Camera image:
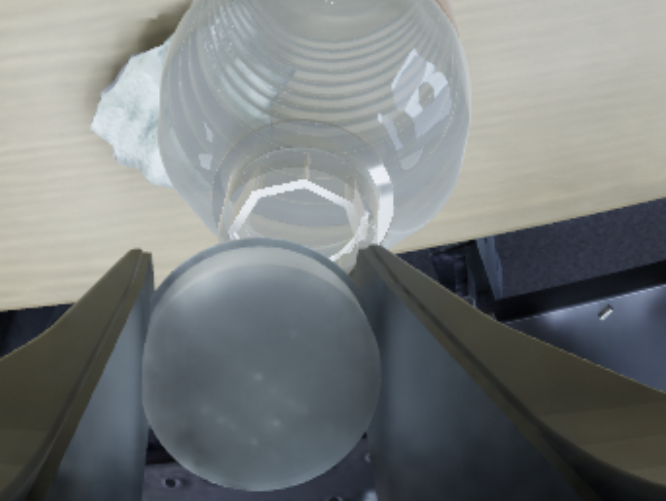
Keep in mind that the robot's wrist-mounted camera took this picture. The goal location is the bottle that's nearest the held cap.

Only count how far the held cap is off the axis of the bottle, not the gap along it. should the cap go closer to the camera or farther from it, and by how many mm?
farther from the camera, 7.4 mm
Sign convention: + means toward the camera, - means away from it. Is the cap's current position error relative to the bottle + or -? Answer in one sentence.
The error is +.
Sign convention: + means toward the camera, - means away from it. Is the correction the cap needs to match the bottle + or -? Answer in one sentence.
The correction is -.
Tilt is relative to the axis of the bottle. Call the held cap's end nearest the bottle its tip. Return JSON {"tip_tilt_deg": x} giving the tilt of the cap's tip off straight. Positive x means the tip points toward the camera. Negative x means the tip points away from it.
{"tip_tilt_deg": -23}
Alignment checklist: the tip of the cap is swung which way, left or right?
left
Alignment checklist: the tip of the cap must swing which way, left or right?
right
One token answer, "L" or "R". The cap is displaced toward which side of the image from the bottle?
L
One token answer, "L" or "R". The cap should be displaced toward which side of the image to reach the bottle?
R
